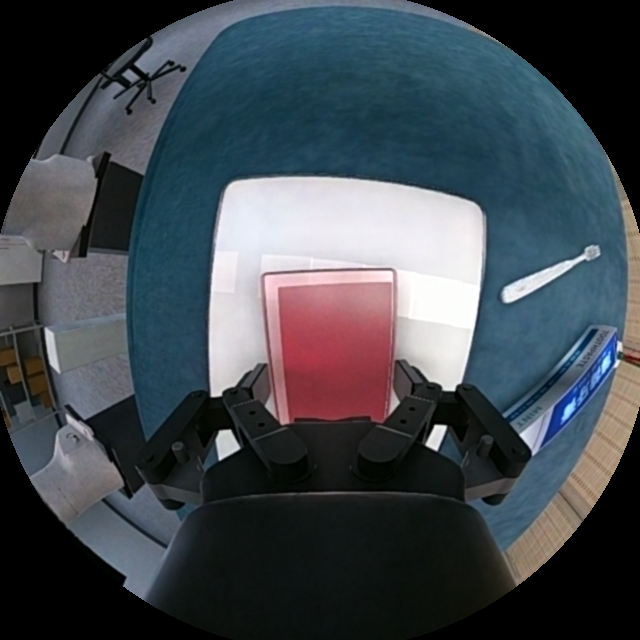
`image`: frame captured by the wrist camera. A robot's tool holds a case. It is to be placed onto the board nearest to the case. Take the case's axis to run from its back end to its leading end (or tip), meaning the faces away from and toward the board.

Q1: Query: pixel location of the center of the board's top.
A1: (334, 366)
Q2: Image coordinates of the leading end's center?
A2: (331, 372)
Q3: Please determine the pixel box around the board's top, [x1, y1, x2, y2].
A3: [217, 175, 486, 499]
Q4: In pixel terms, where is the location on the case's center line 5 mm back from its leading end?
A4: (331, 375)
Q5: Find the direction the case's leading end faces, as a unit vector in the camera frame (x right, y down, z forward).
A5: [0.03, -0.18, 0.98]
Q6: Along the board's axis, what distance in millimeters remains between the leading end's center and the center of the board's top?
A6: 17 mm
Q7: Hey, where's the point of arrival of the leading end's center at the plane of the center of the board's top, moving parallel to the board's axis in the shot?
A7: (333, 364)
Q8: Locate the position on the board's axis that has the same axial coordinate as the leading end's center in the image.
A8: (332, 374)
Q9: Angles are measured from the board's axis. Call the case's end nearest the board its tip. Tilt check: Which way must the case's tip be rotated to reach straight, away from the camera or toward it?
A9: The tip must be rotated 2° away from the camera.
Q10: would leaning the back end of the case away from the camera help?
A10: no
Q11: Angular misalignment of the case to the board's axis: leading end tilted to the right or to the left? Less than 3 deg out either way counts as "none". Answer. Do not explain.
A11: Left
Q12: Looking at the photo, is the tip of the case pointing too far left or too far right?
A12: It's pointing too far left.
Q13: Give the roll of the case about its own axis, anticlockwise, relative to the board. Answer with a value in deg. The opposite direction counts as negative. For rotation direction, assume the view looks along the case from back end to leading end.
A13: +8
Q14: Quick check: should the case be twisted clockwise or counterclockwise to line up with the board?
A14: clockwise
